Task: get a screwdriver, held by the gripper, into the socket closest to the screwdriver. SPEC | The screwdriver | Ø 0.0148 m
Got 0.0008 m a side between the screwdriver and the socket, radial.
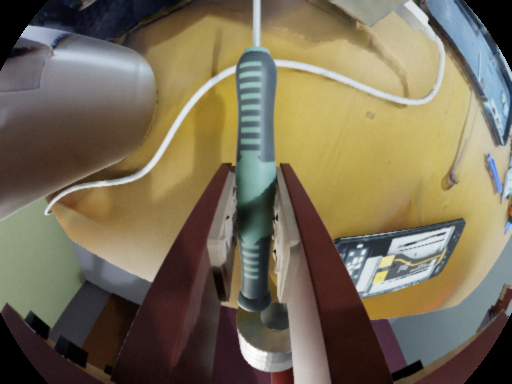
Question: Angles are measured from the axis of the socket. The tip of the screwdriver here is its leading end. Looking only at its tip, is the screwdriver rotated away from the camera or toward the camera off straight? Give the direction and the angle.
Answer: Toward the camera, 9°

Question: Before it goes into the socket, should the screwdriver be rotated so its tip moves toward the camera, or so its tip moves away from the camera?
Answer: It should be rotated so its tip moves away from the camera.

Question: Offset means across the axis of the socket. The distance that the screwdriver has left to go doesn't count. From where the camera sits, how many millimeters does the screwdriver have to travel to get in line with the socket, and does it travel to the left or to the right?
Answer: 11.1 mm, to the right
